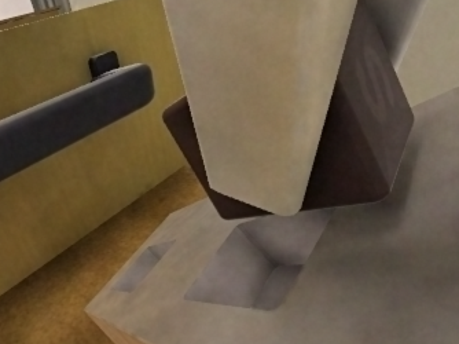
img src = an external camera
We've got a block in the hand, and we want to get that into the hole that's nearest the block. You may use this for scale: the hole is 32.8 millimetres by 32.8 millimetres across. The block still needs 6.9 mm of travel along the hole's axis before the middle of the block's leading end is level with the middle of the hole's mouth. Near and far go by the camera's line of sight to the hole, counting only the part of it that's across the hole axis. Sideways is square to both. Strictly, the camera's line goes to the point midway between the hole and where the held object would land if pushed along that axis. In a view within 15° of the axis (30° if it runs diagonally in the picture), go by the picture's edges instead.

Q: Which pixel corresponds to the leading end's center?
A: [310, 178]
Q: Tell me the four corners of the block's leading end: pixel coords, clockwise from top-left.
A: [270, 164], [418, 122], [391, 205], [221, 224]
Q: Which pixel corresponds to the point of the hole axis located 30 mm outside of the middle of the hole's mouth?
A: [171, 168]
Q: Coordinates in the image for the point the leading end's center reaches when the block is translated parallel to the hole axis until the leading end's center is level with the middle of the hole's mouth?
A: [330, 199]
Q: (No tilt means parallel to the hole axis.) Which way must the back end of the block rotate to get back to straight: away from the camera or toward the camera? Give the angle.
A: Away from the camera, 5°
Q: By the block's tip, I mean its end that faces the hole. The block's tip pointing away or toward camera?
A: away
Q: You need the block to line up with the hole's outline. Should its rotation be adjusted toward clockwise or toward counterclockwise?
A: It should be adjusted toward clockwise.
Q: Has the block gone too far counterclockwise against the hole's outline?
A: Yes
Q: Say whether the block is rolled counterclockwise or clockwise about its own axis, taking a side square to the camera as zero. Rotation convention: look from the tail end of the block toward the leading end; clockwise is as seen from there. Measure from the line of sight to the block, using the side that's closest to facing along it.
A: clockwise
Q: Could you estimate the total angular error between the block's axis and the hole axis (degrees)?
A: 13°
